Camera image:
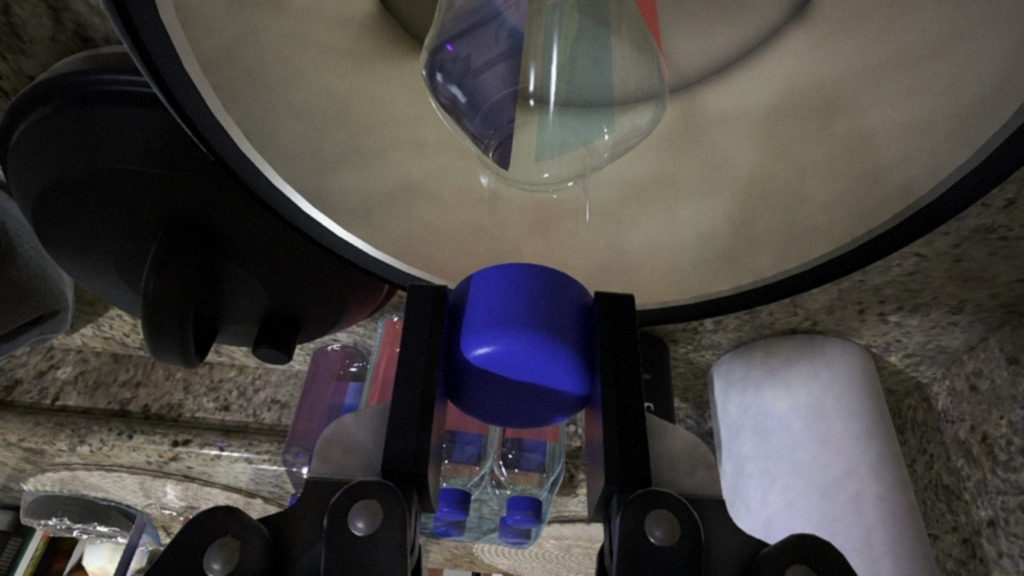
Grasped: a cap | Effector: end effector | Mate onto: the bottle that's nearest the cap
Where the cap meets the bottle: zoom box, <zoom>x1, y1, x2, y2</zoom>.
<zoom>340, 160, 720, 540</zoom>
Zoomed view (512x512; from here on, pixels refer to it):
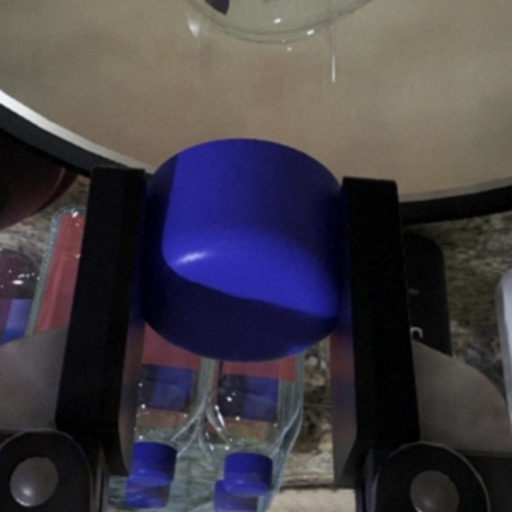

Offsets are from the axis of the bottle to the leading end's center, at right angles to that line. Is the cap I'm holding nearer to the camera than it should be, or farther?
It's nearer than it should be.

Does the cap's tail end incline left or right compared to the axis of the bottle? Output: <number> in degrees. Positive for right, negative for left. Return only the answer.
1

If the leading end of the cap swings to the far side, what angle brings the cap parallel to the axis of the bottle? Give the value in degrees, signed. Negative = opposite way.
-8

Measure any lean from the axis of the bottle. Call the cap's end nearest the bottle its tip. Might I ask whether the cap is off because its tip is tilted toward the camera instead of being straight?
No

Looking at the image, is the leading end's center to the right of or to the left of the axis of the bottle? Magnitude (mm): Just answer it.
Left, 2 mm
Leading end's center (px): (245, 208)
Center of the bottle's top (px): (265, 68)
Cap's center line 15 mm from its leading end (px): (240, 288)
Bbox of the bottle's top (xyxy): [194, 15, 337, 114]
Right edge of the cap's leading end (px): (345, 214)
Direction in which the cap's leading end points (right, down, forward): [0.06, -0.73, 0.68]
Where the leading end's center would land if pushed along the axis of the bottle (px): (256, 60)
